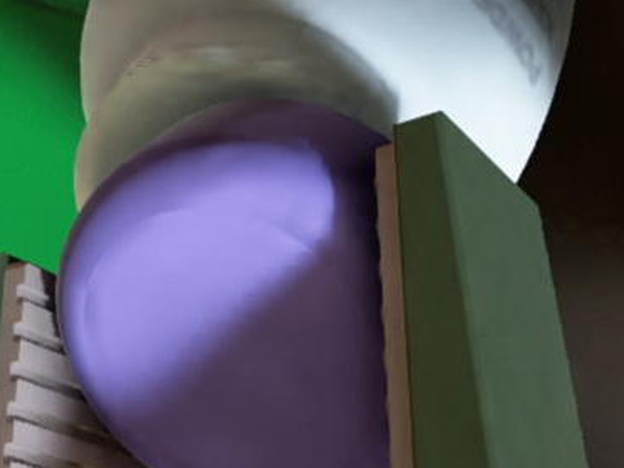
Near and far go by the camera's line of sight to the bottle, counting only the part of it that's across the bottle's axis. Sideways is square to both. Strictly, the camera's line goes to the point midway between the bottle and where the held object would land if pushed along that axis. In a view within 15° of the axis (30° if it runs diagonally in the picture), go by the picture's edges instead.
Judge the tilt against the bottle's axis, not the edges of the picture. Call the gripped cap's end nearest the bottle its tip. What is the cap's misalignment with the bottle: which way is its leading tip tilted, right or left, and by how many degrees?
Right, 9 degrees
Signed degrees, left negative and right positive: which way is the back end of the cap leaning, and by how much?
-9°
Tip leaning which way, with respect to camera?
Away from the camera.
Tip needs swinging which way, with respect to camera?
Toward the camera.
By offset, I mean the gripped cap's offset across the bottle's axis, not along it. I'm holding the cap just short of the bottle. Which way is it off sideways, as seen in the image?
Right.
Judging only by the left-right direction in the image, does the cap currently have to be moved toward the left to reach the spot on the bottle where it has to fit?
Yes
